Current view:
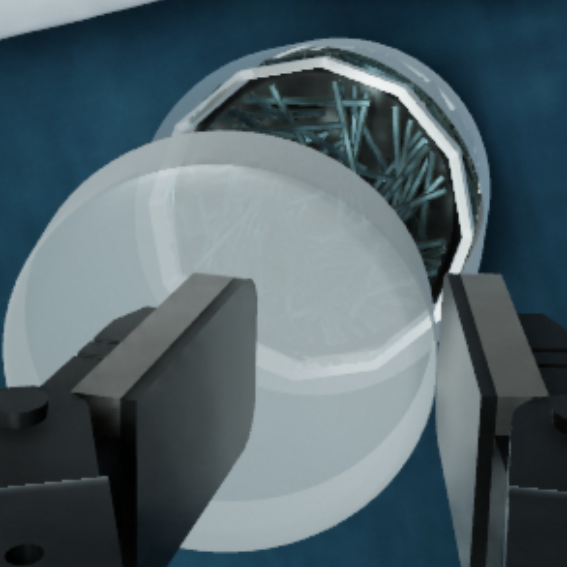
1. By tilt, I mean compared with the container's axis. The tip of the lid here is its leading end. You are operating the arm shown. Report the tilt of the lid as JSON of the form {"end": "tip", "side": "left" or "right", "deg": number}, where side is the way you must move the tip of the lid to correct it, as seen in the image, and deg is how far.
{"end": "tip", "side": "right", "deg": 7}
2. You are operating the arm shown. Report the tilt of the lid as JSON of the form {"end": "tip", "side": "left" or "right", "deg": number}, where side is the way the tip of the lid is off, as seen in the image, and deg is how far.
{"end": "tip", "side": "left", "deg": 7}
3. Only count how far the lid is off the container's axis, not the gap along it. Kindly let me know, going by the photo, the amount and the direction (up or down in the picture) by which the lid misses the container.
Down, 10.7 mm
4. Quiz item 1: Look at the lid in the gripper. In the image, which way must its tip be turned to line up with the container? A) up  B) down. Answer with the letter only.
B
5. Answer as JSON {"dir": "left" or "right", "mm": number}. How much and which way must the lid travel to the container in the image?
{"dir": "right", "mm": 7.4}
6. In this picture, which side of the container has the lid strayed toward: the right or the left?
It has strayed toward the left.
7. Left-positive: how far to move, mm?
-7.4 mm
